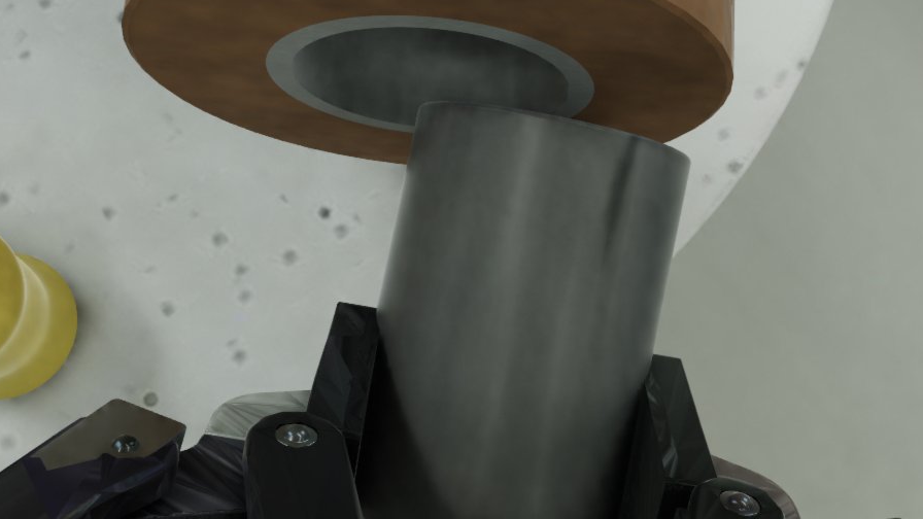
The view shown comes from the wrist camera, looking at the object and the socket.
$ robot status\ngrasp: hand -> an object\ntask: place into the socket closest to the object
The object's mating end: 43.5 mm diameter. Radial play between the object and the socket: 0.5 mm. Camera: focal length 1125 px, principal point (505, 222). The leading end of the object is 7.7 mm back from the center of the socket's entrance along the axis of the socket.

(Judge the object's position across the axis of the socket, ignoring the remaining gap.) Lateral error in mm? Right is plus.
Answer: 20.2 mm
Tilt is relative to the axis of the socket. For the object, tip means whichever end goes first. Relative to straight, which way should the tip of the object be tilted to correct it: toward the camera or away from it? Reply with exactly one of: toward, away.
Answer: away
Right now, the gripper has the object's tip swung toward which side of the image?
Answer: Right
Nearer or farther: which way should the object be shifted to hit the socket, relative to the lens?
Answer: Farther
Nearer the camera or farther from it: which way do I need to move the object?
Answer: Farther from it.
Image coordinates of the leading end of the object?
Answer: (554, 133)
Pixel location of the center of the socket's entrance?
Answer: (431, 83)
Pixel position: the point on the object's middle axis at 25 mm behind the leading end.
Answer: (523, 288)
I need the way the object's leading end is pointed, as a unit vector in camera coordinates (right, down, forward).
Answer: [0.20, -0.98, 0.03]
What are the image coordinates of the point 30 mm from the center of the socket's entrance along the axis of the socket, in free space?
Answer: (415, 265)
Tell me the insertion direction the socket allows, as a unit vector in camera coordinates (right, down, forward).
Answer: [0.06, -0.97, 0.24]
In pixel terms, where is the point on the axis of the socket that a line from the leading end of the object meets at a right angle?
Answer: (427, 129)
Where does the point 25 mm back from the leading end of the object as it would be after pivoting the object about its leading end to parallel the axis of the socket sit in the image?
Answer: (546, 288)
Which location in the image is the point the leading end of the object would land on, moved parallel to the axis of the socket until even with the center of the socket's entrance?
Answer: (557, 86)
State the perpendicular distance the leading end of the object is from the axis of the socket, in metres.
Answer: 0.0204
